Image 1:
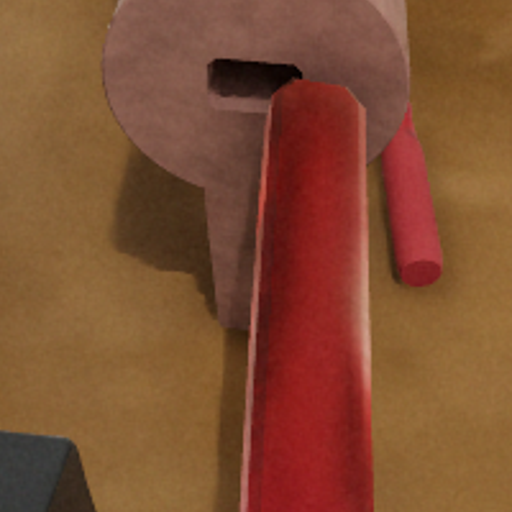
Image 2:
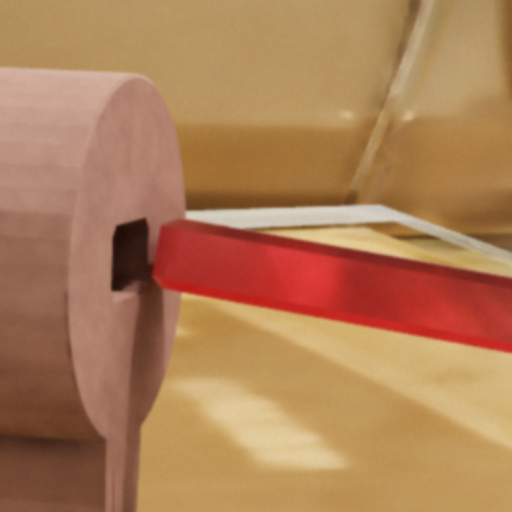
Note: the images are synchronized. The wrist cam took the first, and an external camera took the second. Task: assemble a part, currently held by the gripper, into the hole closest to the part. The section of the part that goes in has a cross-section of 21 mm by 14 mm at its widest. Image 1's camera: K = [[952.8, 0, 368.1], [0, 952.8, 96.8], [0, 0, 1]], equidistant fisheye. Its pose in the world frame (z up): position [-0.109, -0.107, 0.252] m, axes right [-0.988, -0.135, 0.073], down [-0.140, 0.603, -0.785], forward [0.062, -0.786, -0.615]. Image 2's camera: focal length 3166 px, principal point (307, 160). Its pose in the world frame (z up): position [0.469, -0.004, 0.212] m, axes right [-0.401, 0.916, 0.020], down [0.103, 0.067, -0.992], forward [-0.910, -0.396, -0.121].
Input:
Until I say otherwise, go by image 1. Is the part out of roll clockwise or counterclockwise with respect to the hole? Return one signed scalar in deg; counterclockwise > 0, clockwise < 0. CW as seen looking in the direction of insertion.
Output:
-7

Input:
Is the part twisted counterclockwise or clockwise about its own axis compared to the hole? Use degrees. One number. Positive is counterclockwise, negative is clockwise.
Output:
-7

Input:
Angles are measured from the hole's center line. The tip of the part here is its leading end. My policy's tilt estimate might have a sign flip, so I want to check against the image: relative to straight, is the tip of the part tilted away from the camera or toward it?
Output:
The tip is tilted toward the camera.

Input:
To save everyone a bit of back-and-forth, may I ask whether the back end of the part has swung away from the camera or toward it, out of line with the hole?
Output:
Away

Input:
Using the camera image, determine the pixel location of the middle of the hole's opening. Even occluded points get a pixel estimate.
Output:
(253, 87)

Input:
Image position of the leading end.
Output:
(315, 97)

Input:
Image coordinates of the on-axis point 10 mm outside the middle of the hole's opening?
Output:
(249, 115)

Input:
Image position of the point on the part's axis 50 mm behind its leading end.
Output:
(307, 281)

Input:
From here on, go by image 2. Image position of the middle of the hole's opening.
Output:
(130, 259)

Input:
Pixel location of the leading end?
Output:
(164, 251)

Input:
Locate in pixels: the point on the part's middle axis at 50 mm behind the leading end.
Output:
(410, 296)

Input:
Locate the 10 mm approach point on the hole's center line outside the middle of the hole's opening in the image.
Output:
(179, 262)

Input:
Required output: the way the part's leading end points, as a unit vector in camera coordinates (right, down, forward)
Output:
[-0.96, -0.17, 0.24]

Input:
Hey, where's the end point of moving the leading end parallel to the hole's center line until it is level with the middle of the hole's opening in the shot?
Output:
(153, 250)

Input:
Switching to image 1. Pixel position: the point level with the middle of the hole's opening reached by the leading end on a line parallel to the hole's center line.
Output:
(315, 91)

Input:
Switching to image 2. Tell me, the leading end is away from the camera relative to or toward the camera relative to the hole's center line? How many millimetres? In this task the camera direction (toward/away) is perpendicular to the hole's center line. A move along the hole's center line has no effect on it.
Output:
away, 14 mm

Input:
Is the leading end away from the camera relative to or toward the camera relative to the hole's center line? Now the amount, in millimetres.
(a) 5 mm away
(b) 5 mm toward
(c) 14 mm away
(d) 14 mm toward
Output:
c
